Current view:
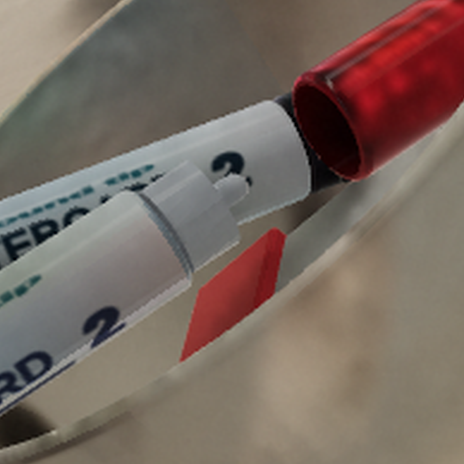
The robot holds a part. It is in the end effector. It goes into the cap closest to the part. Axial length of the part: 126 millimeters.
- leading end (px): (245, 180)
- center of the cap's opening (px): (327, 131)
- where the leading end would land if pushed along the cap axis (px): (325, 127)
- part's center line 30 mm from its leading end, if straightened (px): (44, 313)
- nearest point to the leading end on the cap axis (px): (247, 184)

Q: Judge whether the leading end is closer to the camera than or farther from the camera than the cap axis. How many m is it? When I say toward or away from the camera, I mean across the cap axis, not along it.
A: closer, 0.0001 m

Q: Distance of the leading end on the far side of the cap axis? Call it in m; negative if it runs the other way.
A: -0.0001

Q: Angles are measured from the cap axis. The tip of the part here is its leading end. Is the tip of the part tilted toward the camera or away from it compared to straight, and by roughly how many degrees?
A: Toward the camera, 7°

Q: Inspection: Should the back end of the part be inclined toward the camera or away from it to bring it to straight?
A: The back end should be inclined 7° toward the camera.
